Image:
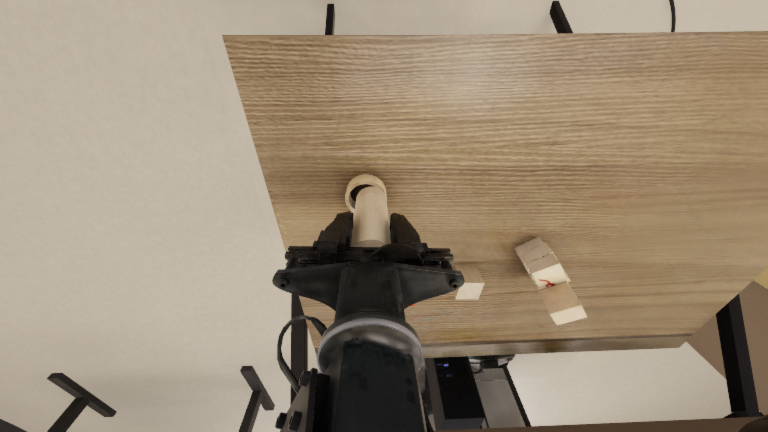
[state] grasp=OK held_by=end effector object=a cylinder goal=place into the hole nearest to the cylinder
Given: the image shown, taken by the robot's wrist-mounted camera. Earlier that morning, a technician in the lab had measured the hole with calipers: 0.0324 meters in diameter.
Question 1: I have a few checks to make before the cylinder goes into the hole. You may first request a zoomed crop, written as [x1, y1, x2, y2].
[310, 170, 440, 300]
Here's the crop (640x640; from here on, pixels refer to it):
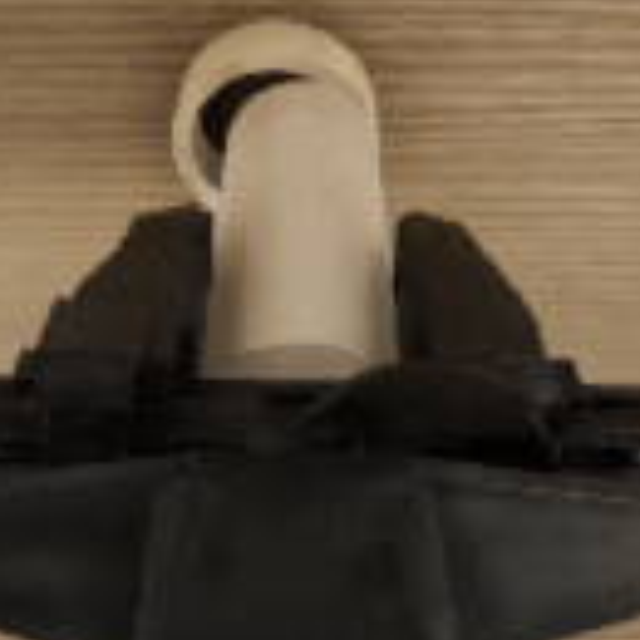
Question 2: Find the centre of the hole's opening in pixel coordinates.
x=275, y=145
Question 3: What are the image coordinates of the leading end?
x=301, y=150
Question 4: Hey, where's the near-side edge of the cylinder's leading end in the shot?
x=305, y=80
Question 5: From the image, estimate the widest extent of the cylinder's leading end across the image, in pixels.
149 px
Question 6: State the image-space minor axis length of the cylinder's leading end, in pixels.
135 px
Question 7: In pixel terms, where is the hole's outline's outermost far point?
x=273, y=214
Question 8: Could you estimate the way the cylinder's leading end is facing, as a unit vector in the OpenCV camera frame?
[-0.04, -0.47, 0.88]
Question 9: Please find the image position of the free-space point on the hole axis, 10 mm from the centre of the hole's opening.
x=273, y=171
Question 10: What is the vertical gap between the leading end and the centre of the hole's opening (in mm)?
4.9 mm
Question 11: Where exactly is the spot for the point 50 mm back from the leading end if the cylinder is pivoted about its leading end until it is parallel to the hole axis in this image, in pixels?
x=298, y=304
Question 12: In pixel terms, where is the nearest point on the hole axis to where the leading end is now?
x=274, y=157
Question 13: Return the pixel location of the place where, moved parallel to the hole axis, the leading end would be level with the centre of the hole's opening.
x=302, y=137
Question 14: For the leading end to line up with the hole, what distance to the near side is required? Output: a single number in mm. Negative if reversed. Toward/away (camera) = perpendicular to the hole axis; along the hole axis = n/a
-2.0
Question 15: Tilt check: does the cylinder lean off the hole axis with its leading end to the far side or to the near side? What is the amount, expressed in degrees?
far side, 5.4°
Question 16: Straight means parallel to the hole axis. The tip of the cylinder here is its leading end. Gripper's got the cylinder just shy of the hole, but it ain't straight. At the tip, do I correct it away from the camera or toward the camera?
Toward
